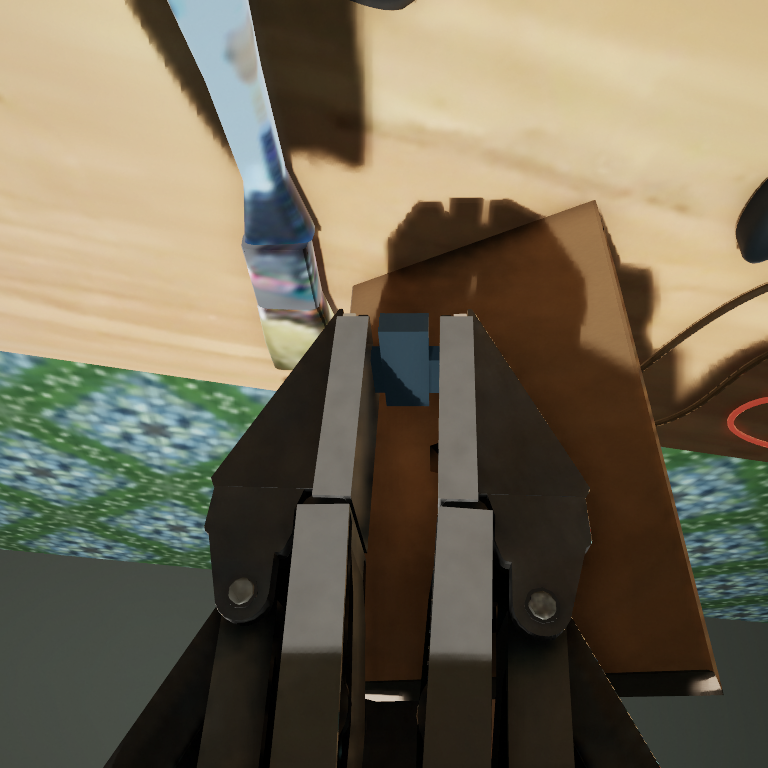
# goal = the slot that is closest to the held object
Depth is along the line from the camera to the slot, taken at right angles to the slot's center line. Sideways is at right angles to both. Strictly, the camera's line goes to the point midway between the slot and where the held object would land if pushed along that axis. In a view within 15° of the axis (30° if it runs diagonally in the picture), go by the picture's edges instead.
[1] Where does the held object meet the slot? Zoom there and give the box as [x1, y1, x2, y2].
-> [280, 220, 590, 530]
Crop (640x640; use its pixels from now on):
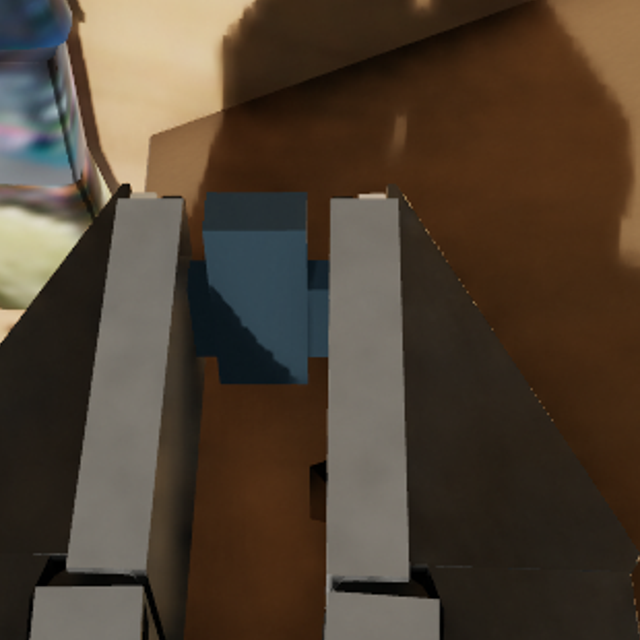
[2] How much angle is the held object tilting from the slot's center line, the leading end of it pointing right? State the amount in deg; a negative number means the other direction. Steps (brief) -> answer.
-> Leading end at (264,363)
20 mm back along its center line: (257,236)
If it were straight, that would be at (168,255)
The difference has a component of 78.7 px right
At about 10.98 px/mm, that's 78.7 / 10.98 = 7.2 mm
Its back end leans asin(7.2 / 20) = 21° that way, so its leading end points left
=> -21
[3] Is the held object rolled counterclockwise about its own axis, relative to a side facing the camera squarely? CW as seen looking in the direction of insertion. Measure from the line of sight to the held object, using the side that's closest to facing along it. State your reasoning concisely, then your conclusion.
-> Across its leading end, its midline runs from (221,363) to (308,364)
Square to the camera, that would run from (221,366) to (308,361)
So it's rolled about 4° clockwise
=> no
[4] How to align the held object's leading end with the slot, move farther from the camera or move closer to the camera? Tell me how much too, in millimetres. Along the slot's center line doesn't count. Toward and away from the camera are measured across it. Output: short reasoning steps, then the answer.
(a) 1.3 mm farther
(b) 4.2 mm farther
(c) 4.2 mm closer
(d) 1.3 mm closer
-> Leading end at (264,363), slot at (382,481)
Gap along the axis ≈ 28.3 mm
Pushed straight in, it lands at (368,481)
Its miss has a component of 9.1 px farther from the camera
Scale that way ≈ 6.99 px/mm
Offset = 9.1 / 6.99 = 1.3 mm
=> d
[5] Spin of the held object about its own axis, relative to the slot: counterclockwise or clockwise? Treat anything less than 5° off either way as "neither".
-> neither
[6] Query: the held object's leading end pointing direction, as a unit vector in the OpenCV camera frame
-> [0.07, 0.59, 0.80]
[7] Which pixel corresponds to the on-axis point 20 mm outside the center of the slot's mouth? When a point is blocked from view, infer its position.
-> (313,401)
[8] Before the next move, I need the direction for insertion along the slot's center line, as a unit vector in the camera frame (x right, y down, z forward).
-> [0.47, 0.51, 0.72]
